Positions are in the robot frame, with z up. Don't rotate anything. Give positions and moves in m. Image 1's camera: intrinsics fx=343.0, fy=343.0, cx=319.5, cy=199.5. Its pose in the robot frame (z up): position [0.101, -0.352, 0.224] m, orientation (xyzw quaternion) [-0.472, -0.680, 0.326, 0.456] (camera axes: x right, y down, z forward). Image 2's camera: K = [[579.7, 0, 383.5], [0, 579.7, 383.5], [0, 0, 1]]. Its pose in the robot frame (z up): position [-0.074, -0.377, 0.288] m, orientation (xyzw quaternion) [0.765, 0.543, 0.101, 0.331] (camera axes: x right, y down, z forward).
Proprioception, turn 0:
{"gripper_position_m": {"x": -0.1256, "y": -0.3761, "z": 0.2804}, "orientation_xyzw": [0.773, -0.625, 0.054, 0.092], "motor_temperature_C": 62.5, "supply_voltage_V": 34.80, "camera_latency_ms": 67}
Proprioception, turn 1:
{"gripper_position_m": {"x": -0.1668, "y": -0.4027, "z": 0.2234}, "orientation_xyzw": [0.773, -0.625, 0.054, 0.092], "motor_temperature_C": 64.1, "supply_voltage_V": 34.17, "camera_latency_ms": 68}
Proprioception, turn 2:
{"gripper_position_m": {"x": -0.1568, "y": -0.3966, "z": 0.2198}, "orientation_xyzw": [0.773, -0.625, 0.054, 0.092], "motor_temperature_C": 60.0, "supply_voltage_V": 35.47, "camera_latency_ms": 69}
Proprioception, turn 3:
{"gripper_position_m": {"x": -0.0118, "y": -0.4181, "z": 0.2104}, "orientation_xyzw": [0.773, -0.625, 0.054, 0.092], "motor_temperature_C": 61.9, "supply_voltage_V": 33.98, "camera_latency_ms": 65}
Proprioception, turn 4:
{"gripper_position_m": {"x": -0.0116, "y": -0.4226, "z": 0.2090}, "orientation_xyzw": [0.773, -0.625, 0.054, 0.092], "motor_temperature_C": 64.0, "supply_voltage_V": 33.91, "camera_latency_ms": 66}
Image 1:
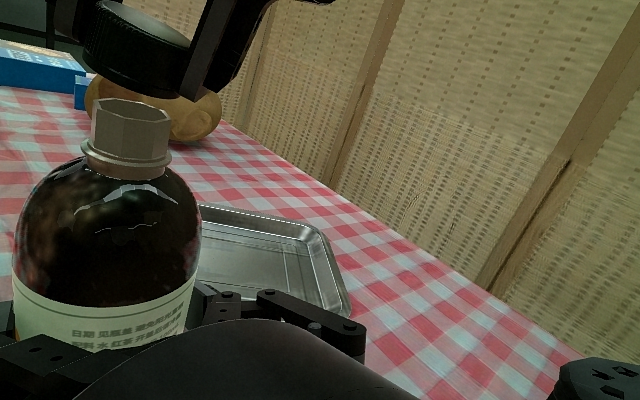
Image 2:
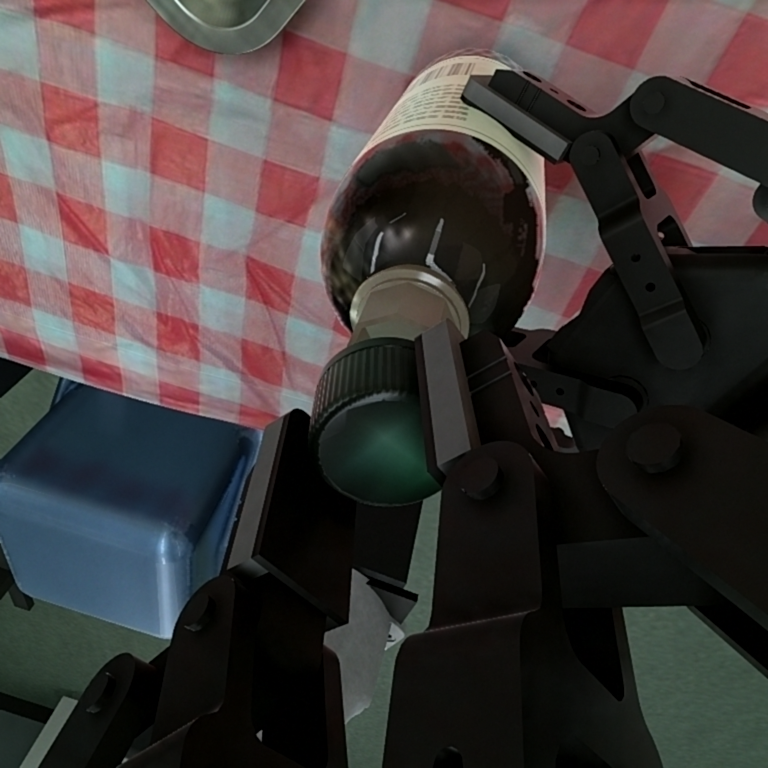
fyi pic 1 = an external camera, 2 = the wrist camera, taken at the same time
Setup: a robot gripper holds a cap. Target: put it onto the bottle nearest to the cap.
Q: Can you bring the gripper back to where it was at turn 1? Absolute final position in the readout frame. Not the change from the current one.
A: {"x": -0.1668, "y": -0.4027, "z": 0.2234}
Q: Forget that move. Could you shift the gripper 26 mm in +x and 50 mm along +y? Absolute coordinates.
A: {"x": 0.0144, "y": -0.3726, "z": 0.2090}
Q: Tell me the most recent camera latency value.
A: 66 ms
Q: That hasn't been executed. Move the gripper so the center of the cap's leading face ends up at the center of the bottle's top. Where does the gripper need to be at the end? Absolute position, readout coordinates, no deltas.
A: {"x": -0.0128, "y": -0.4225, "z": 0.1974}
